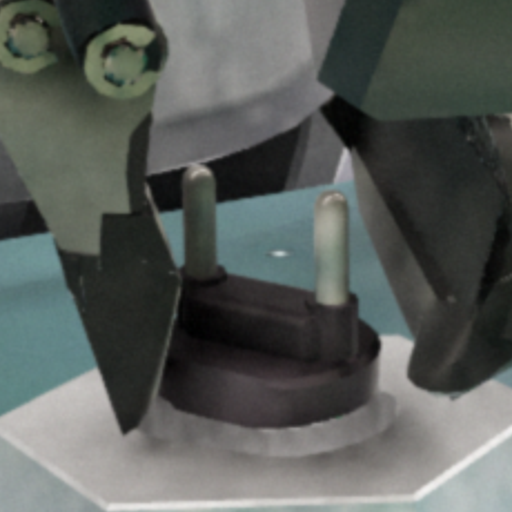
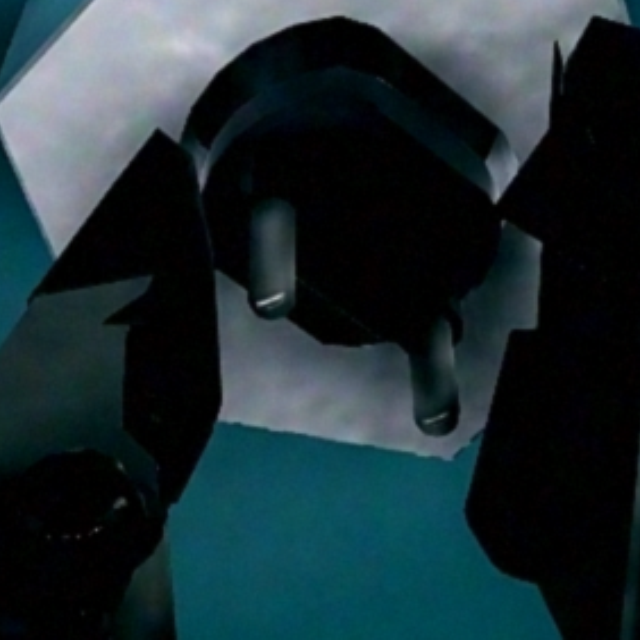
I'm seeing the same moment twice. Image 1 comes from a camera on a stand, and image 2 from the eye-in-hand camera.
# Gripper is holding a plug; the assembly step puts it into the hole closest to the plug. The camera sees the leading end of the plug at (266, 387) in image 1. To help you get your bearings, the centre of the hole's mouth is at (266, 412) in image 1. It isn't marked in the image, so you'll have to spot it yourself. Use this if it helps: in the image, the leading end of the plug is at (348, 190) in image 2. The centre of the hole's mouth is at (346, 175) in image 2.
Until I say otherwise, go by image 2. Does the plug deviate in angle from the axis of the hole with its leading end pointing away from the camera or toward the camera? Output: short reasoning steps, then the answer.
Leading end at (348, 190)
20 mm back along its center line: (353, 313)
If it were straight, that would be at (351, 296)
The difference has a component of 18.3 px away from the camera
At about 9.9 px/mm, that's 18.3 / 9.9 = 1.8 mm
Its tail end leans asin(1.8 / 20) = 5° that way, so its leading end points toward the camera
=> Toward

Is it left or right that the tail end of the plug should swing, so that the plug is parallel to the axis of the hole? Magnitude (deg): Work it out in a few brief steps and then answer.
Leading end at (348, 190)
20 mm back along its center line: (353, 313)
If it were straight, that would be at (351, 296)
The difference has a component of 1.9 px right
At about 11.36 px/mm, that's 1.9 / 11.36 = 0.2 mm
Its tail end leans asin(0.2 / 20) = 1° that way, so its leading end points left
=> 1° left

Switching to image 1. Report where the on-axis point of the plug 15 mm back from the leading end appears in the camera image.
(265, 277)

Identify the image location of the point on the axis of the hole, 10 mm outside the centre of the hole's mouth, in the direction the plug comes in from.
(263, 337)

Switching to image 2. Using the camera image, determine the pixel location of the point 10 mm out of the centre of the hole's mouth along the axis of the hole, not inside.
(347, 223)

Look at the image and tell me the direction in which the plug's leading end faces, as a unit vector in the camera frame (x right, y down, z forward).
[-0.03, -0.45, 0.89]

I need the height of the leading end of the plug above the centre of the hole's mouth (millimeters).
3.3

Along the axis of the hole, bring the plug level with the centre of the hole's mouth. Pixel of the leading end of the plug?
(348, 175)

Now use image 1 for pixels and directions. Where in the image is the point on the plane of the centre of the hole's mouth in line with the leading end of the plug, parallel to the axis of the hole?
(268, 412)

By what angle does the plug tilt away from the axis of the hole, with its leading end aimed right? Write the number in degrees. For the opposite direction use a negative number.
-1
